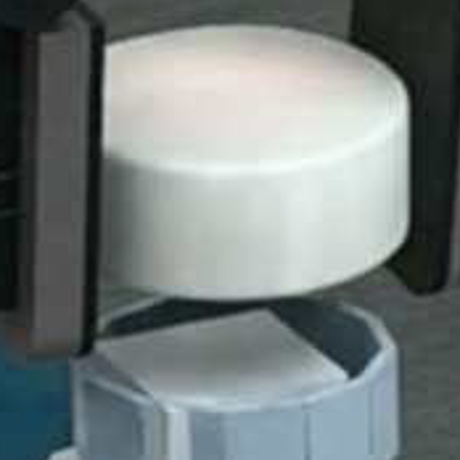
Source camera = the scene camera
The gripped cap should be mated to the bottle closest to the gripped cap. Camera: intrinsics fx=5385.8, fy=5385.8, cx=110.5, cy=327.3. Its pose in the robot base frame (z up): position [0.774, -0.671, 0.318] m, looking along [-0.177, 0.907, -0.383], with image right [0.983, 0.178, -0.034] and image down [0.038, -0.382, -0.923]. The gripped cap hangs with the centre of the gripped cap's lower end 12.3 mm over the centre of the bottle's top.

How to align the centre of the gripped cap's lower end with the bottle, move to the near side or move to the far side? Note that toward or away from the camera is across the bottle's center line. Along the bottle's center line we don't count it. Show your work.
Leading end at (225, 224), bottle at (232, 348)
Gap along the axis ≈ 12.3 mm
Pushed straight on, it lands at (228, 340)
Its miss has a component of 8.4 px to the far side
Scale that way ≈ 3.9 px/mm
Offset = 8.4 / 3.9 = 2.2 mm
=> near side

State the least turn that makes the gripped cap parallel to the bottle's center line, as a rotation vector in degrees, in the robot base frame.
[-2, -2, 0]

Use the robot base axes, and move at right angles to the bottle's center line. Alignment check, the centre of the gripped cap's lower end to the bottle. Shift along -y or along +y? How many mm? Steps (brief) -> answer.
Move right ≈ 0.3 mm, along [0.99, 0.17, 0.00]
Move to the far side ≈ -2.2 mm, along [-0.17, 0.99, 0.00]
y: 0.3 × 0.17 + -2.2 × 0.99 = -2.1 mm
=> -y, 2.1 mm

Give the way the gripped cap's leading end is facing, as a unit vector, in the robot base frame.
[-0.03, 0.04, -1.00]

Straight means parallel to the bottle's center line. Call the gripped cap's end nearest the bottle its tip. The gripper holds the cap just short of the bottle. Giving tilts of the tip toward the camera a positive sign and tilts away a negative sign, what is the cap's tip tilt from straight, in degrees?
-3°

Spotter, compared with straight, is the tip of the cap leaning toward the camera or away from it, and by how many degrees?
Away from the camera, 3°

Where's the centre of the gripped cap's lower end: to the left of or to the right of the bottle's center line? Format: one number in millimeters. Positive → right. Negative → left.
-0.3

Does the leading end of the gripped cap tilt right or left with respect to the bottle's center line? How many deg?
left, 1 degree
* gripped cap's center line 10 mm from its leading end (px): (225, 131)
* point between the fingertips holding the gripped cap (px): (221, 236)
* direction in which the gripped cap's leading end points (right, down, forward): [0.01, 0.90, 0.43]
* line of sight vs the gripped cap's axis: 66 degrees
